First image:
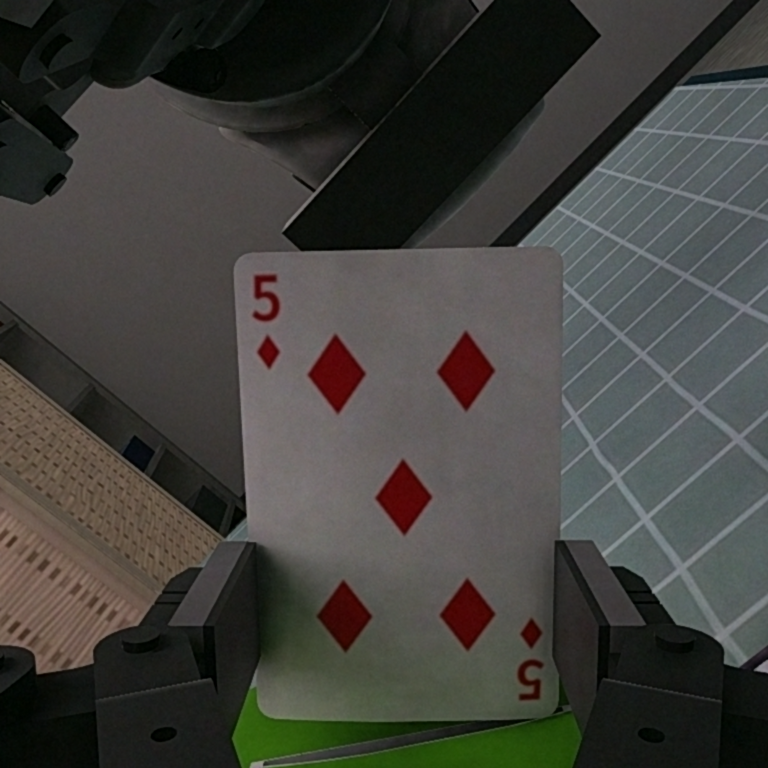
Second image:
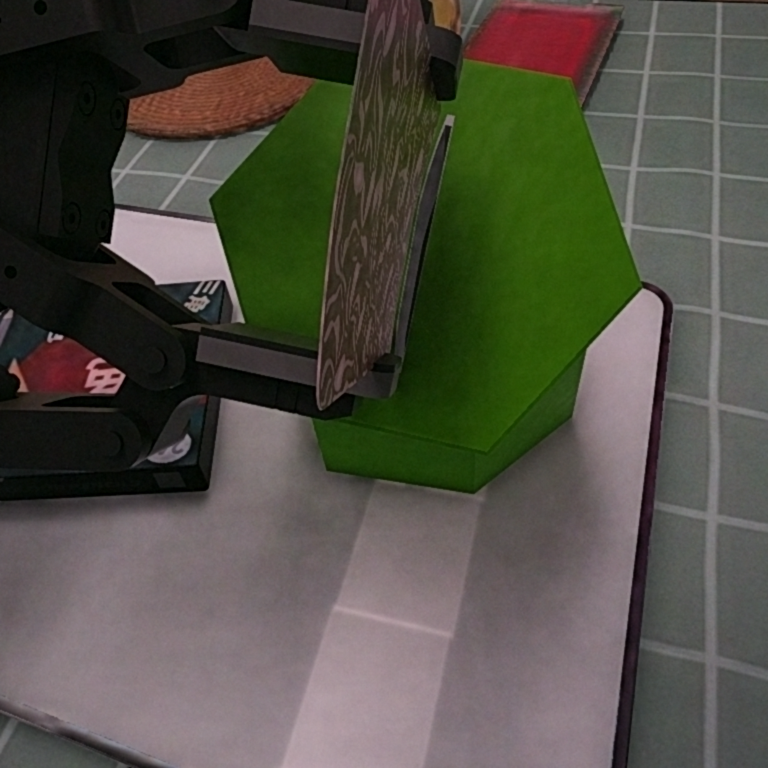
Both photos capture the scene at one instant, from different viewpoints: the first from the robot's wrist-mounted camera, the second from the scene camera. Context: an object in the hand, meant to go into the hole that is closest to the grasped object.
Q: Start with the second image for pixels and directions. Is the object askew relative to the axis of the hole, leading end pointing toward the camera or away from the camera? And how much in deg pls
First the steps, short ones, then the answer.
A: Leading end at (411, 234)
50 mm back along its center line: (386, 205)
If it were straight, that would be at (400, 147)
The difference has a component of 53.9 px toward the camera
At about 6.24 px/mm, that's 53.9 / 6.24 = 8.6 mm
Its rear end leans asin(8.6 / 50) = 10° that way, so its leading end points away from the camera
Final answer: 10 degrees away

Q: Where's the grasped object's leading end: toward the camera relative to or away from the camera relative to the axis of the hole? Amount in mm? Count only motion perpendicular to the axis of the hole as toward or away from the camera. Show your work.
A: The second image: leading end at (411, 234), hole at (419, 241)
The first image: leading end at (407, 719), hole at (411, 739)
Let g be the gap along the axis, d the offset away from the second image's camera, and s the offset to the right in the second image
s ≈ -1.6 mm
In the second image it looks 1.7 mm out along the axis: 0.26 g + 0.97 d + 0.02 s = 1.7
In the first image it looks 3.6 mm out along the axis: 0.85 g - 0.11 d + 0.52 s = 3.6
Solving: g = 5.3 mm, d = 0.4 mm
Final answer: 0.4 mm away

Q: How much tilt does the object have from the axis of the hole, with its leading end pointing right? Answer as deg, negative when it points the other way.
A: 4
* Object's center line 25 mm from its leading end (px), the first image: (404, 591)
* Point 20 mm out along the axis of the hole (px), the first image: (390, 641)
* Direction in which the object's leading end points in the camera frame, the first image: [0.02, 0.99, 0.17]
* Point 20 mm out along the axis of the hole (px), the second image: (417, 216)
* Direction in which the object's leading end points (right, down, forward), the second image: [0.12, -0.12, 0.99]
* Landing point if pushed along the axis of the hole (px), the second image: (412, 241)
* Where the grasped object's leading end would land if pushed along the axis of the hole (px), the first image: (412, 744)
